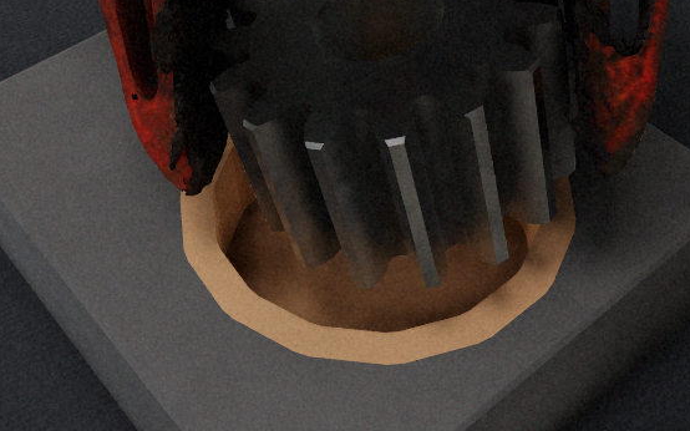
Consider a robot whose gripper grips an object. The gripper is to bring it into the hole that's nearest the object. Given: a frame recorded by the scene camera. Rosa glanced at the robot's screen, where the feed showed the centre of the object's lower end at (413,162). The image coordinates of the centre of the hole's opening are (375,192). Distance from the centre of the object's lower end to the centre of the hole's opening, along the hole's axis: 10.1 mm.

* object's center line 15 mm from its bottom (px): (393,80)
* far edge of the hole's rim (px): (376,81)
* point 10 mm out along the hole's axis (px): (374,144)
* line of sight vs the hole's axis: 41°
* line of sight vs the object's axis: 44°
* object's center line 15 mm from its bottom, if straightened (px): (414,80)
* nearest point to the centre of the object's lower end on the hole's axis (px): (374,143)
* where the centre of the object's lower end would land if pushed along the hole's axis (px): (413,211)
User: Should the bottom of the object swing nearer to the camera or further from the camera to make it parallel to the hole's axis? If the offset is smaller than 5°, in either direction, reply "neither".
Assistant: neither
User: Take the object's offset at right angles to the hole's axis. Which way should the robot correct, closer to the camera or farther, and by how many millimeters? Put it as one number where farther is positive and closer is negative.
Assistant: +3.6 mm
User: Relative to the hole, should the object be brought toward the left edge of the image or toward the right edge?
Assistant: It should be brought toward the left edge.
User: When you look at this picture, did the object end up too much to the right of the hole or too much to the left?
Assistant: right
